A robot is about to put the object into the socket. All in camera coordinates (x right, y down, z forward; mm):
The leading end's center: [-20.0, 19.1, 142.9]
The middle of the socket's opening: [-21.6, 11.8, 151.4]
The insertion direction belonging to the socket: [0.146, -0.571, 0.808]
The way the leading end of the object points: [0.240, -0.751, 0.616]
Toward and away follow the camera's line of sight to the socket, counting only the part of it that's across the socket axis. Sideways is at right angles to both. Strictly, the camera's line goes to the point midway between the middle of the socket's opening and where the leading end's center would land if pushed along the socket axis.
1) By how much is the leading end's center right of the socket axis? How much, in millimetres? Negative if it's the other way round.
3

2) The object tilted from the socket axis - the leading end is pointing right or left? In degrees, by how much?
0°

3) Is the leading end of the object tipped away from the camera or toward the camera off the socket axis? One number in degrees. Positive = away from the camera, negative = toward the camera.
-16
